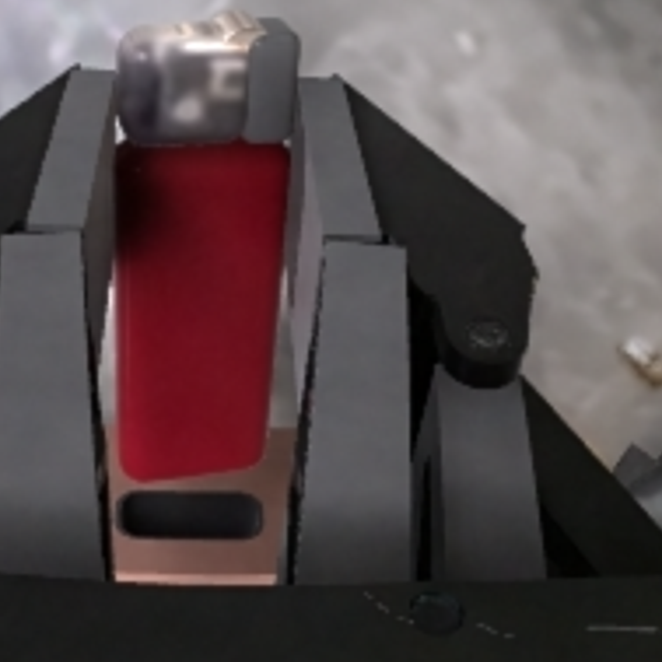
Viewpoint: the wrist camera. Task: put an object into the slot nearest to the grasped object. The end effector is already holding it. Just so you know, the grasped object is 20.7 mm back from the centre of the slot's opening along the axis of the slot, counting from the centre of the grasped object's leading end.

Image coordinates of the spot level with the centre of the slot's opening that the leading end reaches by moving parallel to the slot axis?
(188, 540)
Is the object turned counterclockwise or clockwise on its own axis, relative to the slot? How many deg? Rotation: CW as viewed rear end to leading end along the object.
12° counterclockwise
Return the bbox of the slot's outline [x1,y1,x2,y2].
[120, 492, 257, 538]
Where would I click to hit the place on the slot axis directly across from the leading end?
(191, 438)
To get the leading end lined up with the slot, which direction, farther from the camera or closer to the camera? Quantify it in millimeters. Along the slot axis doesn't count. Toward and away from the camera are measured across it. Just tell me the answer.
6.4 mm farther
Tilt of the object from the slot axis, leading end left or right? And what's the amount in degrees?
1° left
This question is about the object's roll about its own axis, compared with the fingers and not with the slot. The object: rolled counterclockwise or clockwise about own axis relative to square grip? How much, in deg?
13° counterclockwise
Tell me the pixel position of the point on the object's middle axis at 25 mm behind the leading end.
(195, 351)
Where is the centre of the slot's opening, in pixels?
(189, 515)
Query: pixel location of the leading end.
(190, 464)
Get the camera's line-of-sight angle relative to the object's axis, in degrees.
45
